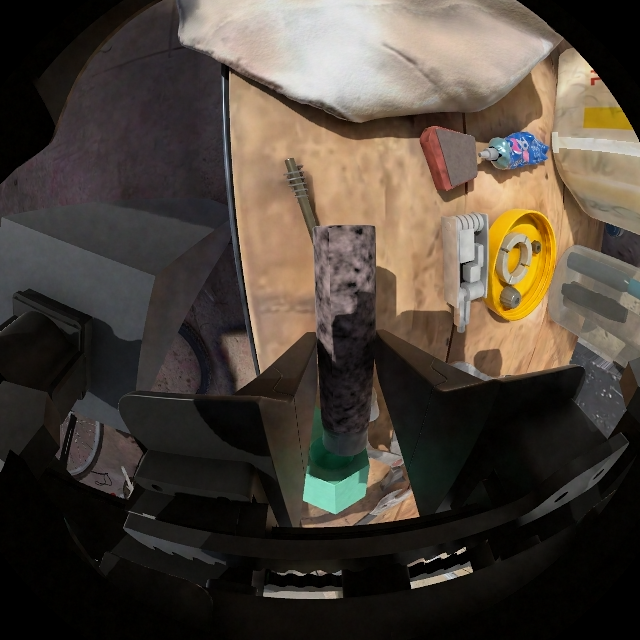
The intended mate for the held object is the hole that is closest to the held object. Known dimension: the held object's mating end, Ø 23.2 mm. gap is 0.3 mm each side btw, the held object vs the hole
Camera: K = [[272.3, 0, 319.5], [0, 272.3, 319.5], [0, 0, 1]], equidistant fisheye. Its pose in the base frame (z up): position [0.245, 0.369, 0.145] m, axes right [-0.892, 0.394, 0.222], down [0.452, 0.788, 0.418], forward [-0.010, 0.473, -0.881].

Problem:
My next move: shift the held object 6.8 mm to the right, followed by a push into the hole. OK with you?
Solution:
Not yet. That move goes the wrong way. Tilt the held object's rear end 9 deg toward the viewer, pivoting on its leading end. Move the held object 6.8 mm to the left. Then push it straight in.

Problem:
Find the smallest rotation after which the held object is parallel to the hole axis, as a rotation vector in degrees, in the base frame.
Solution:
[-8, 3, 2]

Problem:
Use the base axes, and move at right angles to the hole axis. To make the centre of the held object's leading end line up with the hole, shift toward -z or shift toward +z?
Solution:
-z

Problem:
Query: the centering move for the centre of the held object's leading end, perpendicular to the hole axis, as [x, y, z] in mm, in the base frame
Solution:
[6.1, -2.3, -1.9]

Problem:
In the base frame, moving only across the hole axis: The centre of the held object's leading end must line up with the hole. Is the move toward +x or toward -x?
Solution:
+x

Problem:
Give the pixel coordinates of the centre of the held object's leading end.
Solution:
(345, 441)

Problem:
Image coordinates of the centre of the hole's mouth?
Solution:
(331, 451)

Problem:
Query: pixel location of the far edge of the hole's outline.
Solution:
(332, 434)

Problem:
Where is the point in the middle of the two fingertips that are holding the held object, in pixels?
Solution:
(340, 342)

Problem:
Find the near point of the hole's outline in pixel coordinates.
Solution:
(331, 470)

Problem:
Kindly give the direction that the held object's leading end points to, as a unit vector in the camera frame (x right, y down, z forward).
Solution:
[0.04, 0.95, 0.30]

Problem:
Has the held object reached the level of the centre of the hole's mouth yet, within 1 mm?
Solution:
No

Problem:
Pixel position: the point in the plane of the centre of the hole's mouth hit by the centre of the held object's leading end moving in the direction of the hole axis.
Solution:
(345, 451)

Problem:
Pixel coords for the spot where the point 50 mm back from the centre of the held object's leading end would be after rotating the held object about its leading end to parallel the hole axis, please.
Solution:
(345, 360)

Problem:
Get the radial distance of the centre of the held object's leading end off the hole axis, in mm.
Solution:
6.8 mm
